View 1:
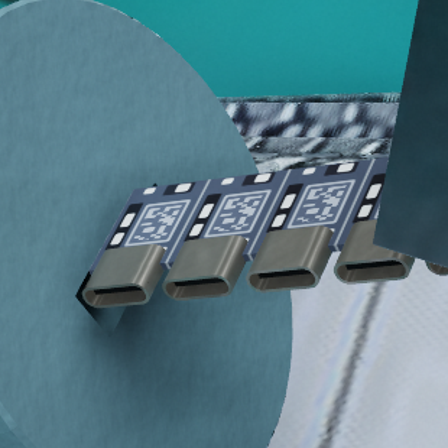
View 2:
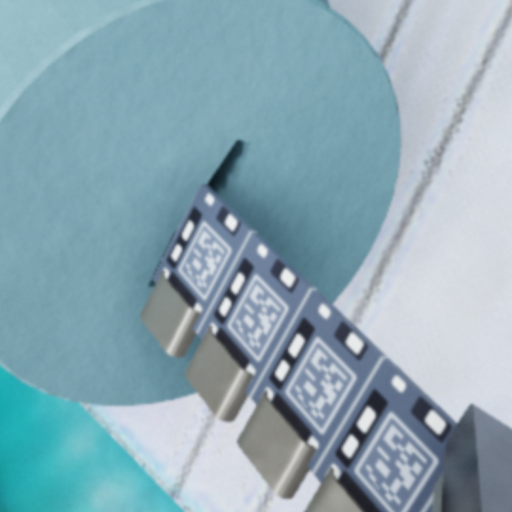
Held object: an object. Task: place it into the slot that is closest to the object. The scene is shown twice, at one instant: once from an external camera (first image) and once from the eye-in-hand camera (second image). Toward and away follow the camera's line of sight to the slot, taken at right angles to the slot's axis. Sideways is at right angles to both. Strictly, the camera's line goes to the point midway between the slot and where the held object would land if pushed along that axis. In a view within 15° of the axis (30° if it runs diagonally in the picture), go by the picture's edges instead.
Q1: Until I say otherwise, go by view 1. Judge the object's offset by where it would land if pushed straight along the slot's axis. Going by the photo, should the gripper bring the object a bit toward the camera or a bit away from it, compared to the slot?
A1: A bit away from the camera, 5.8 mm.
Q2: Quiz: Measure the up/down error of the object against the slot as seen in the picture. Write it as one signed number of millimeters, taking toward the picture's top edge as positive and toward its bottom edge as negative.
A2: +1.6 mm
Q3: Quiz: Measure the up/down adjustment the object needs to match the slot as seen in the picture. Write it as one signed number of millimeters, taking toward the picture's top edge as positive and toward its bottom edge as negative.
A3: -1.6 mm
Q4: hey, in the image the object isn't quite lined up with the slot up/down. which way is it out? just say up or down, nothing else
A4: up
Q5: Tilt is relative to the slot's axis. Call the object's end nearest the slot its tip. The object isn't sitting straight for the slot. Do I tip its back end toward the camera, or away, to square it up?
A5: Toward
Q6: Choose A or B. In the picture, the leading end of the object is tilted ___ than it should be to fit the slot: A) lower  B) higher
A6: B
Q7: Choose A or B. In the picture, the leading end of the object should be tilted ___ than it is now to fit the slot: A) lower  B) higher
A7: A
